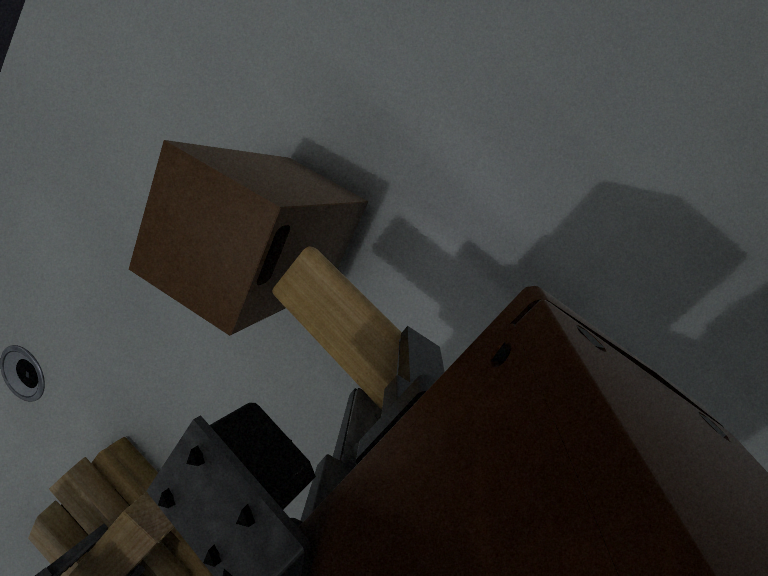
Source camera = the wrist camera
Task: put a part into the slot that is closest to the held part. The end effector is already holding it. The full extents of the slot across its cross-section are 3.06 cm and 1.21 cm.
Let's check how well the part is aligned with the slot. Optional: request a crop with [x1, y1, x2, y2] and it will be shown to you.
[210, 140, 490, 420]
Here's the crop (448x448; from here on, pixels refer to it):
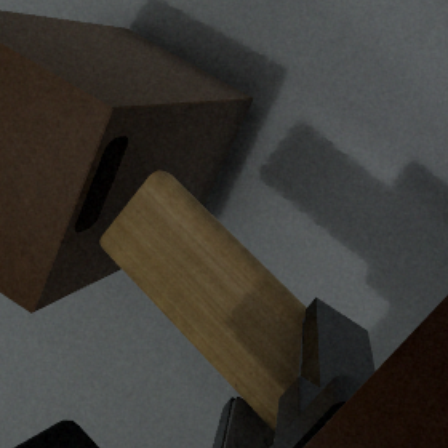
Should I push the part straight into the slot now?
Not yet. Tilt the part's back end 13° toward the top of the picture and 5° further from the camera, pivoting on its leading end. Turn it 10° anticlockwise, as seen from its back end. Move the part 0.8 mm toward the top of the picture and 2.7 mm nearer to the camera. Then guide it straight in.
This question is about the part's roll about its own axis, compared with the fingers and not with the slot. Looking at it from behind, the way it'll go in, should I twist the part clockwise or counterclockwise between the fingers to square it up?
counterclockwise
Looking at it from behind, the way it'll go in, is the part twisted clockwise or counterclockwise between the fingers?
clockwise
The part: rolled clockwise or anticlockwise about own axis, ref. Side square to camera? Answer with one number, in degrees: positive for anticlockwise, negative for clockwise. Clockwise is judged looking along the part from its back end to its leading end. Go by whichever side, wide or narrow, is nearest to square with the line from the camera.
+19
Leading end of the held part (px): (132, 206)
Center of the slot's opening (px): (101, 185)
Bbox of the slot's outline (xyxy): [75, 136, 128, 231]
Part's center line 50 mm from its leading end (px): (254, 331)
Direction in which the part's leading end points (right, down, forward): [-0.70, -0.67, 0.26]
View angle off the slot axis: 66°
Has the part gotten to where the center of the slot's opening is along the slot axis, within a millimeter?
No
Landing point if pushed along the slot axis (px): (103, 189)
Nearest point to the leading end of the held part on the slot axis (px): (130, 202)
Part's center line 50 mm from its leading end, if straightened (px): (282, 298)
